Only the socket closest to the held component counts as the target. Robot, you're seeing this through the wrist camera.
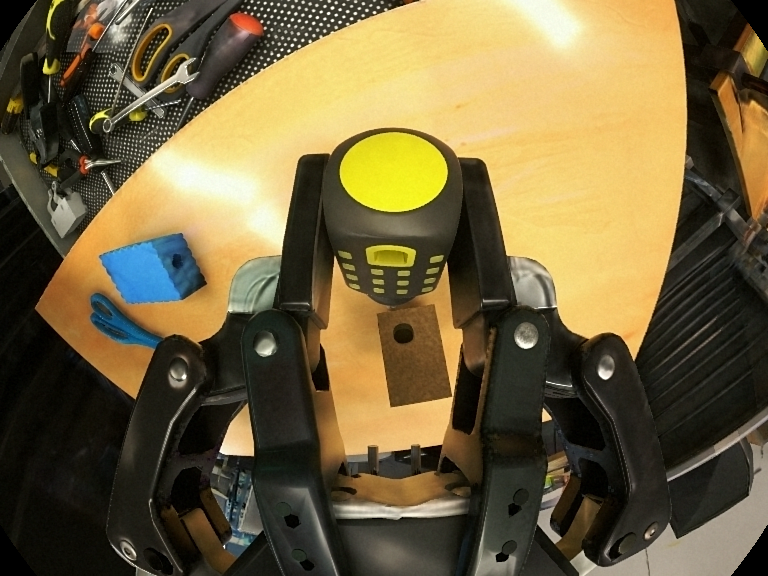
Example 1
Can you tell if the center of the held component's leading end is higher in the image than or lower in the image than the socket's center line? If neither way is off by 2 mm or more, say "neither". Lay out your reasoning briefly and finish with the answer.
Leading end at (391, 306), socket at (403, 333)
Gap along the axis ≈ 26.7 mm
Pushed straight in, it lands at (393, 320)
Its miss has a component of 13.0 px toward the top of the picture
Scale that way ≈ 1.74 px/mm
Offset = 13.0 / 1.74 = 7.5 mm
=> Higher

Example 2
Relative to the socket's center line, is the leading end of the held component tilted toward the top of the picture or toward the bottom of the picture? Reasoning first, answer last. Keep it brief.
Leading end at (391, 306)
50 mm back along its center line: (392, 263)
If it were straight, that would be at (383, 259)
The difference has a component of 4.1 px toward the bottom of the picture
At about 2.72 px/mm, that's 4.1 / 2.72 = 1.5 mm
Its back end leans asin(1.5 / 50) = 2° that way, so its leading end points toward the top of the picture
=> Up

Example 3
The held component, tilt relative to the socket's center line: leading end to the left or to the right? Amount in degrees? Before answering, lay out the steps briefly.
Leading end at (391, 306)
50 mm back along its center line: (392, 263)
If it were straight, that would be at (383, 259)
The difference has a component of 9.3 px to the right
At about 3.03 px/mm, that's 9.3 / 3.03 = 3.1 mm
Its back end leans asin(3.1 / 50) = 4° that way, so its leading end points to the left
=> 4° left

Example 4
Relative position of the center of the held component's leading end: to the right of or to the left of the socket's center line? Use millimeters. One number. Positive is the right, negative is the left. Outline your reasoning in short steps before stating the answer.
Leading end at (391, 306), socket at (403, 333)
Gap along the axis ≈ 26.7 mm
Pushed straight in, it lands at (393, 320)
Its miss has a component of 9.8 px to the left
Scale that way ≈ 1.79 px/mm
Offset = 9.8 / 1.79 = 5.5 mm
=> -5.5
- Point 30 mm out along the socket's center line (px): (402, 319)
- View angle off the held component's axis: 16°
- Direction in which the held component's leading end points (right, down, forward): [0.01, 0.33, 0.94]
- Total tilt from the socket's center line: 4°
